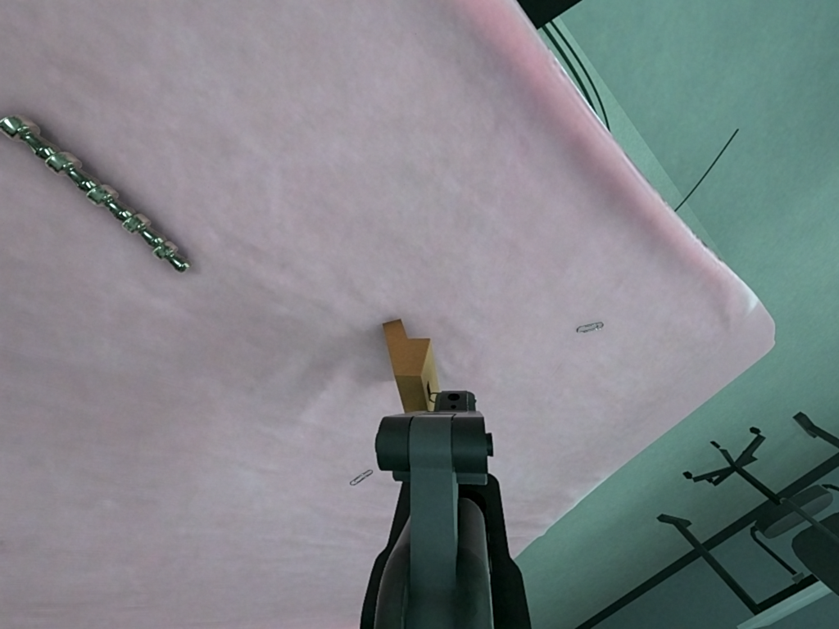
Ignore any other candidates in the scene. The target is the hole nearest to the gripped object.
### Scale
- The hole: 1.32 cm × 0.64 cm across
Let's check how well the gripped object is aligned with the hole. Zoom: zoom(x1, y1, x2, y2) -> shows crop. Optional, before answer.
zoom(370, 350, 470, 450)
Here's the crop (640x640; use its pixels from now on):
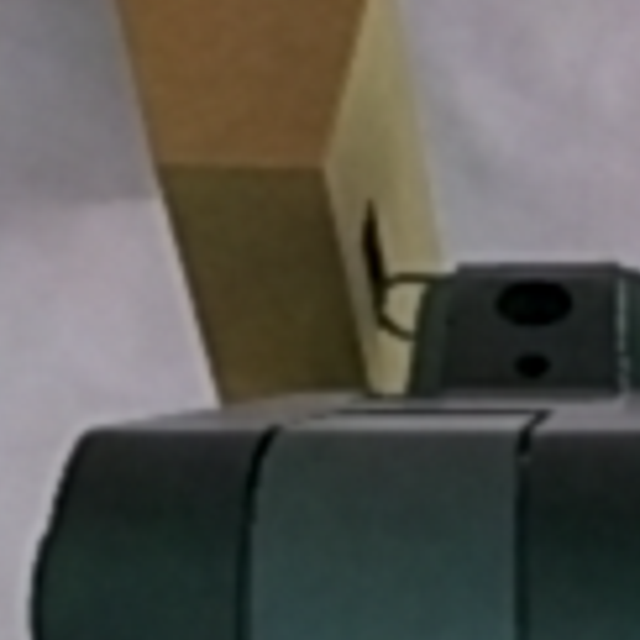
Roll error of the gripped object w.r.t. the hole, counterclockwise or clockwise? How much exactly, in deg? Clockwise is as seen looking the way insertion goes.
Unclear from this view: somewhere between 32° clockwise and 4° clockwise. A closer look or another angle would help.
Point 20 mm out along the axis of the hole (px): (580, 271)
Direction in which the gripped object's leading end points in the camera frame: [-0.97, 0.03, 0.25]
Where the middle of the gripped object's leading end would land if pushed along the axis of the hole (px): (360, 305)
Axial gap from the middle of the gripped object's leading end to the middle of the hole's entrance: 1.1 mm
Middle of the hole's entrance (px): (375, 264)
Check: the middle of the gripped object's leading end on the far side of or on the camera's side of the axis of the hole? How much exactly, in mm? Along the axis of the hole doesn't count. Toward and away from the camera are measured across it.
Can't tell exactly from this view: somewhere between 9.0 mm to the camera's side and 2.0 mm to the far side. I'd look again from closer, or from another side.
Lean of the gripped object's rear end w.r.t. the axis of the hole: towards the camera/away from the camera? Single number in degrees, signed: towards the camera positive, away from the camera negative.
0
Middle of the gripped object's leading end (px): (372, 306)
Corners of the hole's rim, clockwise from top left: (370, 191), (389, 287), (379, 336), (359, 240)
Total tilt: 1°
